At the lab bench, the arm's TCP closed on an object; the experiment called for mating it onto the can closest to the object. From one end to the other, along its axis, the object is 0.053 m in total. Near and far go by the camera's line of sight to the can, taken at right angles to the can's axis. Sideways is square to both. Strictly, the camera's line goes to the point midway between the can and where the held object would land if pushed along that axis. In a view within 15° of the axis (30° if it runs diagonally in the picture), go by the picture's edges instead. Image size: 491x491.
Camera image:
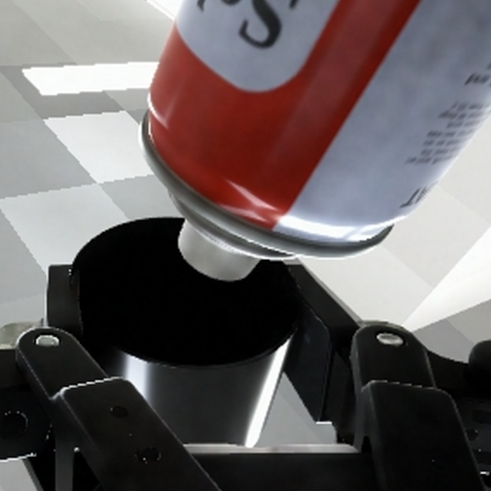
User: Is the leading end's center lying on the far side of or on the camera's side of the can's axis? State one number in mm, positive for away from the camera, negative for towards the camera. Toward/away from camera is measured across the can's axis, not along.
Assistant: 1

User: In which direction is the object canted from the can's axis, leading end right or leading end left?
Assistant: Left

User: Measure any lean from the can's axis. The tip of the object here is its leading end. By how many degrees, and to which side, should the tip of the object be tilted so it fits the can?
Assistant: 14.5° to the right

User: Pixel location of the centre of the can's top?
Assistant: (213, 255)

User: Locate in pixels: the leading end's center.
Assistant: (182, 282)

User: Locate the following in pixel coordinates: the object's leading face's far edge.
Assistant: (213, 222)

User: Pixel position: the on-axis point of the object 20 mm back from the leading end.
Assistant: (173, 342)

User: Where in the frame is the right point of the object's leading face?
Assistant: (300, 319)

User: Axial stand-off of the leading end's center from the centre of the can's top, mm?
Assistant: 11 mm

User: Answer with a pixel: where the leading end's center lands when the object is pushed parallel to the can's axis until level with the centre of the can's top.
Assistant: (201, 246)

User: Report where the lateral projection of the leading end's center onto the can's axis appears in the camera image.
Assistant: (193, 291)
